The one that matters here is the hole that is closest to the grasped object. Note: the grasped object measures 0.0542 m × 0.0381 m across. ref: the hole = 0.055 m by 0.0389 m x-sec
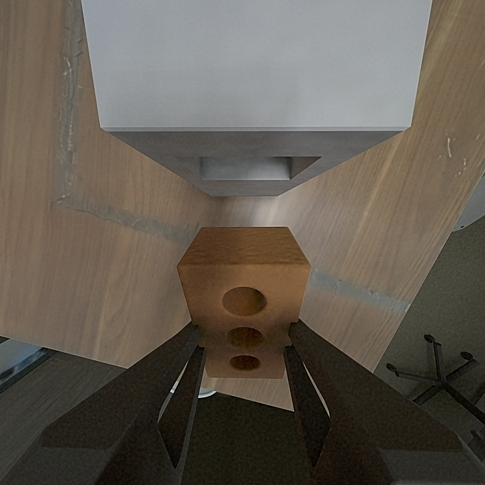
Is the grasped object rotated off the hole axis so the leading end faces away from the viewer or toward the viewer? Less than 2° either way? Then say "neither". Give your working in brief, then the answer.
If it were straight, the grasped object would be seen about 100° from end-on
It's seen about 119° from end-on
Its back end leans 119 - 100 = 19° away from the viewer, so its leading end points toward the viewer
=> toward
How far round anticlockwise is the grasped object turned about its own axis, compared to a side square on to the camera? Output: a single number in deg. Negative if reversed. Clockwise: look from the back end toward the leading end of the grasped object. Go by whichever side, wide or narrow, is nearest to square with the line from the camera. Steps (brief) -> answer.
Across its leading end, its midline runs from x=190, y=241 to x=298, y=241
Square to the camera, that would run from x=189, y=242 to x=298, y=240
So it's rolled about 1° anticlockwise
=> 1
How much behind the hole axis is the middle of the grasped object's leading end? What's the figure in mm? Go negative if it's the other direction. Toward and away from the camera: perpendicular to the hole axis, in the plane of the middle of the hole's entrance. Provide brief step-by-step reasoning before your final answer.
Leading end at x=243, y=241, hole at x=246, y=171
Gap along the axis ≈ 34.3 mm
Pushed straight in, it lands at x=243, y=167
Its miss has a component of 3.4 px toward the viewer
Scale that way ≈ 0.61 px/mm
Offset = 3.4 / 0.61 = 5.6 mm
=> -5.6
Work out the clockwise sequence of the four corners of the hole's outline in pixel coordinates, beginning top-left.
x=174, y=156, x=322, y=156, x=290, y=179, x=201, y=180
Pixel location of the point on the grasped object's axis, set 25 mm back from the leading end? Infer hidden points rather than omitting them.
x=244, y=279
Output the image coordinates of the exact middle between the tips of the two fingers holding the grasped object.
x=244, y=311
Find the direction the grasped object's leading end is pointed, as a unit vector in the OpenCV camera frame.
[-0.02, -0.87, -0.49]
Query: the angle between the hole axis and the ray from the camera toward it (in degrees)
75
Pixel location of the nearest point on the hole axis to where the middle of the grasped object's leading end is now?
x=246, y=239
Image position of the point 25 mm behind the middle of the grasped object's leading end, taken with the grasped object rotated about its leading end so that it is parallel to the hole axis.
x=243, y=288
